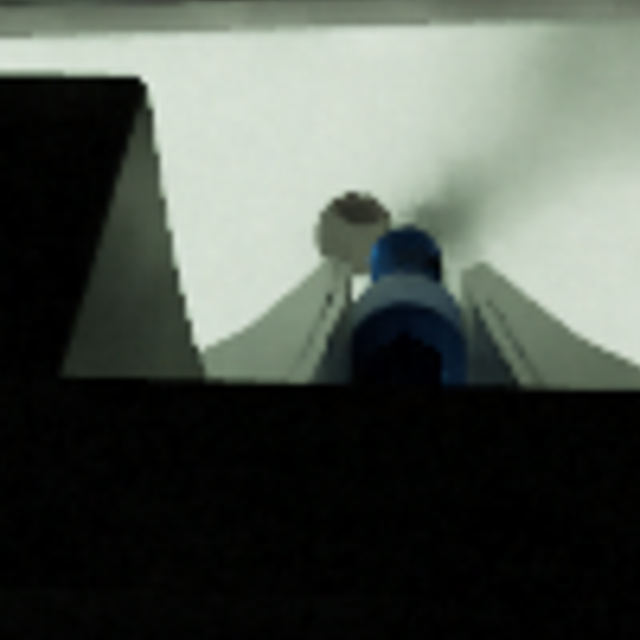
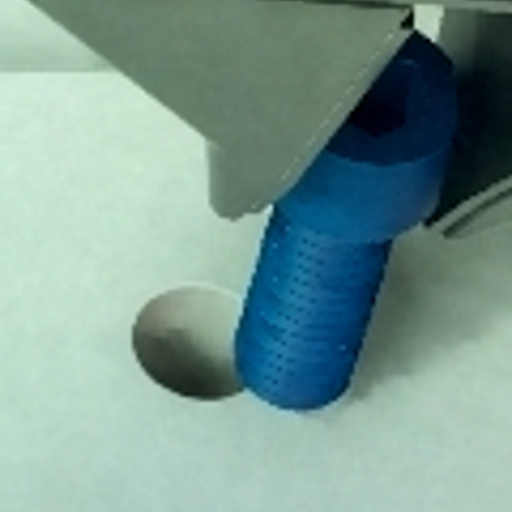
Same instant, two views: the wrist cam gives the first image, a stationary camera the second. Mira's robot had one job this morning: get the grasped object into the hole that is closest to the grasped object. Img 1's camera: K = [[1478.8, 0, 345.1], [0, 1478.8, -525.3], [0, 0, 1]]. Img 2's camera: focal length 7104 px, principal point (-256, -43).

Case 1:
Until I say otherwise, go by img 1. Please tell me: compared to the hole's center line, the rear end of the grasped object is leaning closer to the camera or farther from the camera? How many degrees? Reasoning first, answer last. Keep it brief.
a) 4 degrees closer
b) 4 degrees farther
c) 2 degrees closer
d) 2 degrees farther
If it were straight, the grasped object would be seen about 23° from end-on
It's seen about 19° from end-on
Its rear end leans 23 - 19 = 4° closer to the camera, so its leading end points farther from the camera
Answer: a
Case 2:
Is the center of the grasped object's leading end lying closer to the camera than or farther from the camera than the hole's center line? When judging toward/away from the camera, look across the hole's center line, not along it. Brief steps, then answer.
Img 1: leading end at (406, 263), hole at (355, 235)
Img 2: leading end at (291, 362), hole at (201, 341)
Let g be the gap along the axis, d the offset away from img 1's camera, and s the offset to the right in img 1
s ≈ 6.0 mm
In img 1 it looks 1.7 mm out along the axis: 0.37 g + 0.93 d - 0.04 s = 1.7
In img 2 it looks 0.0 mm out along the axis: 0.58 g - 0.81 d + 0.08 s = 0.0
Solving: g = 1.3 mm, d = 1.6 mm
Answer: Farther
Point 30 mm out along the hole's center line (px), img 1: (334, 369)
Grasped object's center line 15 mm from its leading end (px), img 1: (405, 317)
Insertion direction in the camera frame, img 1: [0.07, 0.10, 0.99]
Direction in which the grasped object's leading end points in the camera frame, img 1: [0.05, 0.16, 0.99]
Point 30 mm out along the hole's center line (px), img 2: (265, 70)
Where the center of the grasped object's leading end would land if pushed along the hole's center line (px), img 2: (288, 374)
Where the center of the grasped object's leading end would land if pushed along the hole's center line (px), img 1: (406, 257)
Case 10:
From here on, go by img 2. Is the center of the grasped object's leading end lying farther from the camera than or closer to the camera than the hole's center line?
Closer
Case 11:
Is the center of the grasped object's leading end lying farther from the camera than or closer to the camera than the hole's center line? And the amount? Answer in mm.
0.9 mm closer
